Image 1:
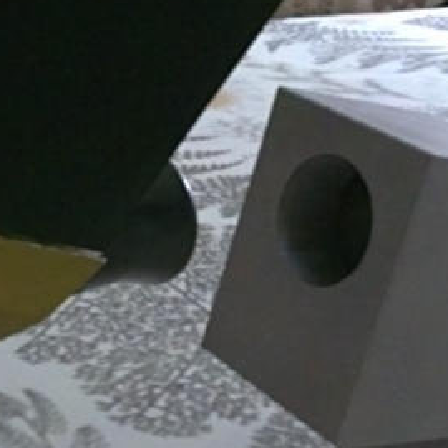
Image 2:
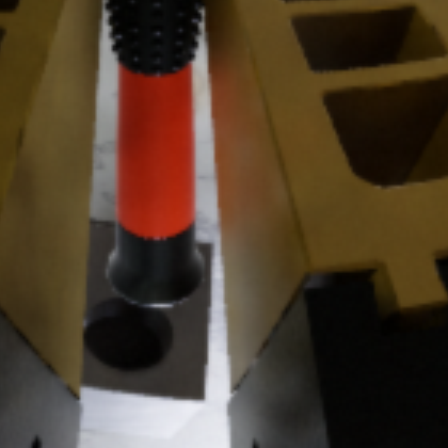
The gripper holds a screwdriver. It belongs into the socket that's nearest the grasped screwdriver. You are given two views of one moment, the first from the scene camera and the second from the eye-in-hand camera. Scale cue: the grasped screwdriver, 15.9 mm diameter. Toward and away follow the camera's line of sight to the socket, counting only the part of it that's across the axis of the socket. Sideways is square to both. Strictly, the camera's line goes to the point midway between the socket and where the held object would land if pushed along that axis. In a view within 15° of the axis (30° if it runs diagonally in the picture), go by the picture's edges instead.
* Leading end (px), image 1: (153, 213)
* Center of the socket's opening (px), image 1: (322, 220)
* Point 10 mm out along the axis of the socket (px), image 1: (264, 215)
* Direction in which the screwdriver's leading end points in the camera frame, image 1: [0.61, -0.19, 0.77]
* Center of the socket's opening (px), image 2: (128, 332)
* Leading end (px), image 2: (156, 275)
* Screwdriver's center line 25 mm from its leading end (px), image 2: (155, 176)
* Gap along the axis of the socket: 26 mm
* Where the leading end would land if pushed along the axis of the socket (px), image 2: (129, 329)
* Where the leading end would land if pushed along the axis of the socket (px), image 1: (319, 225)
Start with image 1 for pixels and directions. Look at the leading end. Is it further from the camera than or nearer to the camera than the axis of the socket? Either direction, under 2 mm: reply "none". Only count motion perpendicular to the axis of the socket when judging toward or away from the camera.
none
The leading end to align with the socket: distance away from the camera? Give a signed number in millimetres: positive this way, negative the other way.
0
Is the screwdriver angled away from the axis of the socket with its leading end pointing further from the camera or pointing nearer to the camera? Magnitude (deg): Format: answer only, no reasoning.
8 degrees further
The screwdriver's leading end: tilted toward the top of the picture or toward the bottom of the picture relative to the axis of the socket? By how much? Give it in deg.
14 degrees up
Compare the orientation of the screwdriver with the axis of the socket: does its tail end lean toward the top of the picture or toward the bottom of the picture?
Down
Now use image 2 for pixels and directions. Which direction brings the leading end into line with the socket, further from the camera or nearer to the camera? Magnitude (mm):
1 mm nearer
